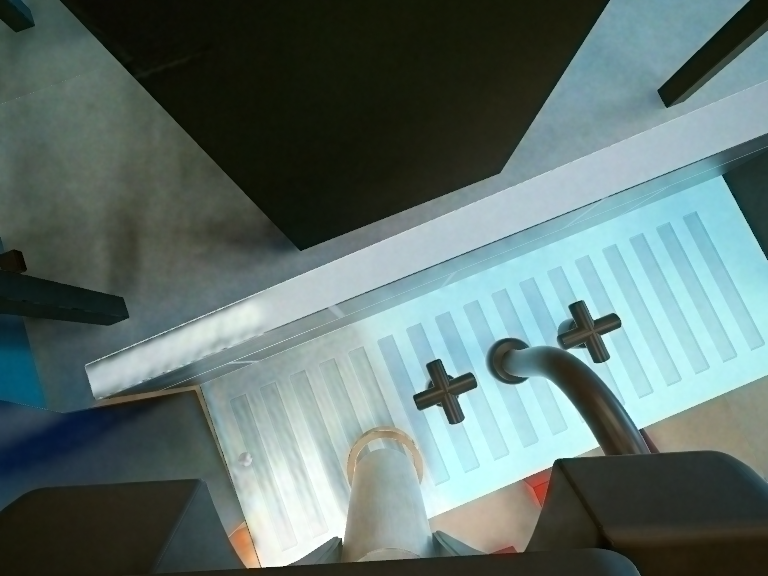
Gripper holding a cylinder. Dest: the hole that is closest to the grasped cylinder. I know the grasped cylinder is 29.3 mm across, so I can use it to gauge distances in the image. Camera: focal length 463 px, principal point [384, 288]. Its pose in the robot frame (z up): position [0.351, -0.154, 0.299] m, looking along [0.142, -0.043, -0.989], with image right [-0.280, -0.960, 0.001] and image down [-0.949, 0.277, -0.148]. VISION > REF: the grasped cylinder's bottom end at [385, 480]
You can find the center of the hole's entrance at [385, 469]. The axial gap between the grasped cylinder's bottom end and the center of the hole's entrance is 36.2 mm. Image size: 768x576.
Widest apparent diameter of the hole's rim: 64 px
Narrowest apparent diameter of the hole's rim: 61 px
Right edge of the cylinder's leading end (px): [417, 480]
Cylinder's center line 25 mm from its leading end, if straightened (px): [385, 497]
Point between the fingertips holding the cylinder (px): [383, 546]
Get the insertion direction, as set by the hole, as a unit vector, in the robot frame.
[0.00, 0.00, -1.00]
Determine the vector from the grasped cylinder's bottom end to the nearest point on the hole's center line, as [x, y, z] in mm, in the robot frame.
[-3.4, 0.9, 0.0]
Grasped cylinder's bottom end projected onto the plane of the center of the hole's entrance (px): [385, 462]
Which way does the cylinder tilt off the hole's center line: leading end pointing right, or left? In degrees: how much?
Left, 0.7°
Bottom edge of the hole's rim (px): [385, 502]
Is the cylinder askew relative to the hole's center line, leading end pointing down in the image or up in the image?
Up
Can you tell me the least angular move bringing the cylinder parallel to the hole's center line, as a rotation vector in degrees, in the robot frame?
[1, 6, 0]
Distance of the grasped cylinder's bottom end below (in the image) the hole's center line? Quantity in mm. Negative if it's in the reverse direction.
-3.6
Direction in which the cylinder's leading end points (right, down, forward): [-0.01, 0.05, 1.00]
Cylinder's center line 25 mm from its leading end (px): [386, 504]
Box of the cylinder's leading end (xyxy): [352, 447, 417, 513]
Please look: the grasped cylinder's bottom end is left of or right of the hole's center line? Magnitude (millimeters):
Left, 0.1 mm
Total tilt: 5.9°
